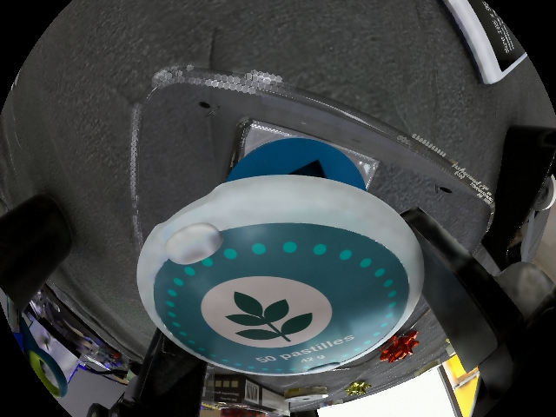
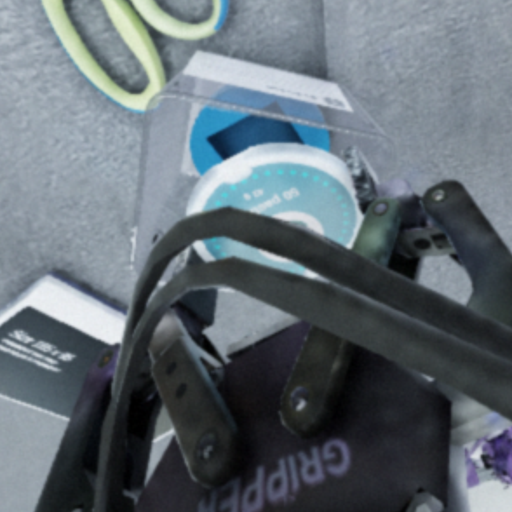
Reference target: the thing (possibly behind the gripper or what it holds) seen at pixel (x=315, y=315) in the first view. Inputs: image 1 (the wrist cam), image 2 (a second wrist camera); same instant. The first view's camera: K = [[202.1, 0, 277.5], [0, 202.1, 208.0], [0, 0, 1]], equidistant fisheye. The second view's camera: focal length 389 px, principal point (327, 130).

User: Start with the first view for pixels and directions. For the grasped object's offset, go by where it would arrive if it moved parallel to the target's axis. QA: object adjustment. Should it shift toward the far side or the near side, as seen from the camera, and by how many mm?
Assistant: Far side, 2 mm
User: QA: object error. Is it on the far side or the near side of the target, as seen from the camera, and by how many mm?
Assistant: Near side, 2 mm
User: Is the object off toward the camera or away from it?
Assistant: toward
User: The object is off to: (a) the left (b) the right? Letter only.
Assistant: a
